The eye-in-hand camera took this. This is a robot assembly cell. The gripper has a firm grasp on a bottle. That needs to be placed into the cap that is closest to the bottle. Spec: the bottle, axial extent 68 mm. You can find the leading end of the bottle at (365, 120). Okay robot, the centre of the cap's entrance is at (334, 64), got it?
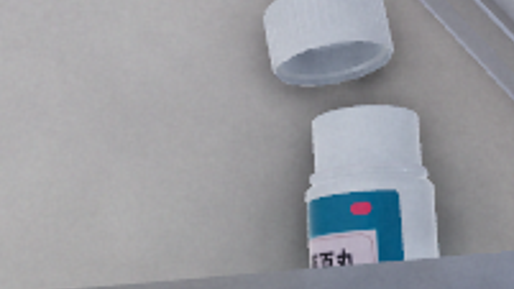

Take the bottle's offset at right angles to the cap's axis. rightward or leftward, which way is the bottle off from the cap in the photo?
rightward
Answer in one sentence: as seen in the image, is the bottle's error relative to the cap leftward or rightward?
Its error is rightward.
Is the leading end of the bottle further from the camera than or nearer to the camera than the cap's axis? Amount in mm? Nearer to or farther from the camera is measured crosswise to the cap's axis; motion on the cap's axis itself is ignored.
Can't tell exactly from this view: somewhere between 1.0 mm nearer and 9.0 mm further. A closer look or another angle would help.
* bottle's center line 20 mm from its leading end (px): (369, 188)
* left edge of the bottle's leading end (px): (312, 124)
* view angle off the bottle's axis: 74.7°
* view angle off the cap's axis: 70.8°
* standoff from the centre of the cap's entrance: 18.0 mm
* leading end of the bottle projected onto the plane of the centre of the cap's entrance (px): (353, 62)
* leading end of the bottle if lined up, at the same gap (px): (345, 123)
